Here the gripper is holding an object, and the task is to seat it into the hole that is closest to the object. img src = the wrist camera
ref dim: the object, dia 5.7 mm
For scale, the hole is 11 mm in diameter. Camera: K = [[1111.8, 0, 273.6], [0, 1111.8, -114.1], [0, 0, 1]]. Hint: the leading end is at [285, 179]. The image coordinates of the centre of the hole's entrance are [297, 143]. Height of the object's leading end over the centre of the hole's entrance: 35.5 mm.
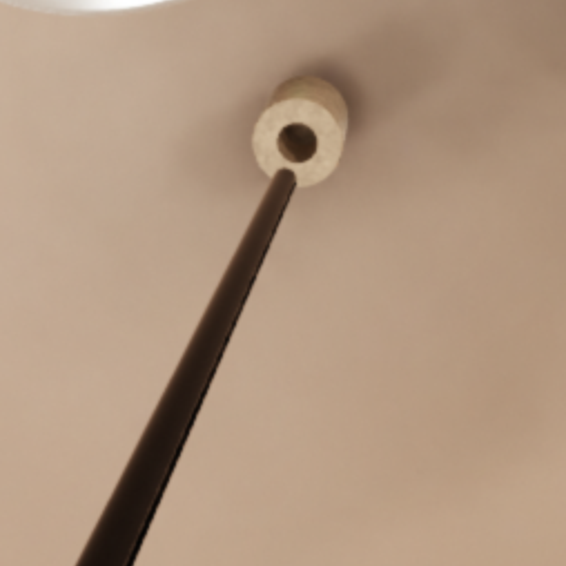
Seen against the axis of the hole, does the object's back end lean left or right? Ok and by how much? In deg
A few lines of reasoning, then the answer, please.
Leading end at [285, 179]
50 mm back along its center line: [248, 257]
If it were straight, that would be at [256, 263]
The difference has a component of 9.3 px left
At about 5.21 px/mm, that's 9.3 / 5.21 = 1.8 mm
Its back end leans asin(1.8 / 50) = 2° that way, so its leading end points right
Answer: Left, 2°
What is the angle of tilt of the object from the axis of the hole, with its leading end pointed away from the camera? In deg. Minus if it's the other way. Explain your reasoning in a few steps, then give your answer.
Leading end at [285, 179]
50 mm back along its center line: [248, 257]
If it were straight, that would be at [256, 263]
The difference has a component of 3.4 px toward the camera
At about 5.0 px/mm, that's 3.4 / 5.0 = 0.7 mm
Its back end leans asin(0.7 / 50) = 1° that way, so its leading end points away from the camera
Answer: 1
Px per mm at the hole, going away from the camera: 3.6
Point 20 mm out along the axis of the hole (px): [289, 166]
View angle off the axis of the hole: 17°
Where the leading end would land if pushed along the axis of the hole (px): [299, 137]
